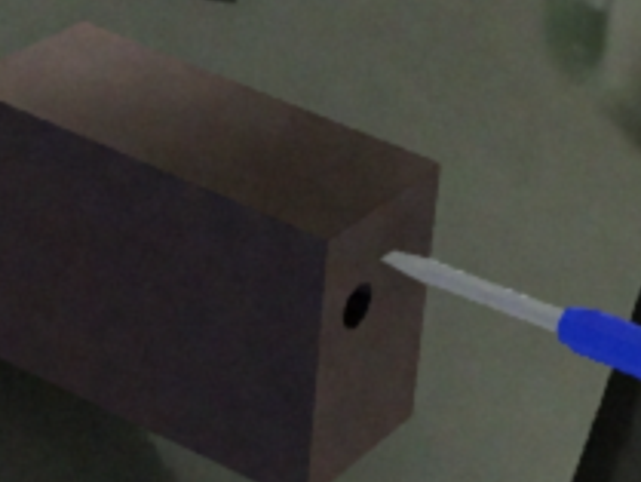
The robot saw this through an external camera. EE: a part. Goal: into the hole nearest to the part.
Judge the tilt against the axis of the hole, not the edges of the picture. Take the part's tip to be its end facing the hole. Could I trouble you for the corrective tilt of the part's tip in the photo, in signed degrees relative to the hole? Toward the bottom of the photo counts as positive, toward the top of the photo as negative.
-2°
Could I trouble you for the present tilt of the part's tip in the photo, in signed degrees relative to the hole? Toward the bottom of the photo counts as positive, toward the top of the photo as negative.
+2°
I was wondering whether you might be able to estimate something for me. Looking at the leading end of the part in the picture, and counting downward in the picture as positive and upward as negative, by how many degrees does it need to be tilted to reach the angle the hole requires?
-2°
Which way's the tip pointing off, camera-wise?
Away from the camera.
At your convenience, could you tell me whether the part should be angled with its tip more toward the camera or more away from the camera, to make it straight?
Toward
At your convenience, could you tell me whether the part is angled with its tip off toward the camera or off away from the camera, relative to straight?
Away
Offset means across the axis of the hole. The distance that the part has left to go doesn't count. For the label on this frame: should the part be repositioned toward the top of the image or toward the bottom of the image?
Bottom
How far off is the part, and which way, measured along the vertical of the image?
7.7 mm toward the top
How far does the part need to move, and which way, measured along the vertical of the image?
7.7 mm toward the bottom
